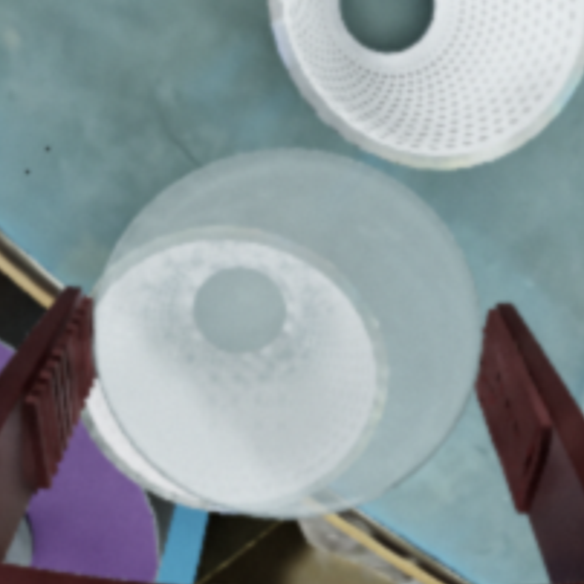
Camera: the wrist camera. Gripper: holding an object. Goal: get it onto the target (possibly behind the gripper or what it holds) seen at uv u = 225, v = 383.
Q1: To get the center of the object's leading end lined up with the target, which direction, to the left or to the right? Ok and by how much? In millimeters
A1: left, 12.8 mm
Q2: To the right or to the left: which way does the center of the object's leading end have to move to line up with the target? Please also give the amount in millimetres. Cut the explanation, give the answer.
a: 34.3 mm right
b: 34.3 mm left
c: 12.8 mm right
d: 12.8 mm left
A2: d
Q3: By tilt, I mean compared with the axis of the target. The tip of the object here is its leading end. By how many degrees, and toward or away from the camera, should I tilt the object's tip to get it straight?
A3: 6 degrees, toward the camera.
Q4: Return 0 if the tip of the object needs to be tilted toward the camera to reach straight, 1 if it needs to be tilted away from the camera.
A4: 0
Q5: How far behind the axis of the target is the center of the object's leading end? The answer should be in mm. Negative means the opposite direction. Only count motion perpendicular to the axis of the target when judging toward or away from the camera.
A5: -16.3
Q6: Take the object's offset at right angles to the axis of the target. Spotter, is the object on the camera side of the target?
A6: Yes
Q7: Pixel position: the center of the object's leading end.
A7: [287, 344]
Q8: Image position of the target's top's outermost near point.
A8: [241, 226]
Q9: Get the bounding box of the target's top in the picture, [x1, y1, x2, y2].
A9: [68, 226, 389, 513]
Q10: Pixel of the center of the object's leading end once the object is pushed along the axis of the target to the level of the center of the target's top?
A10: [287, 326]
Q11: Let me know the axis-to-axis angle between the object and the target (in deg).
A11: 6 degrees
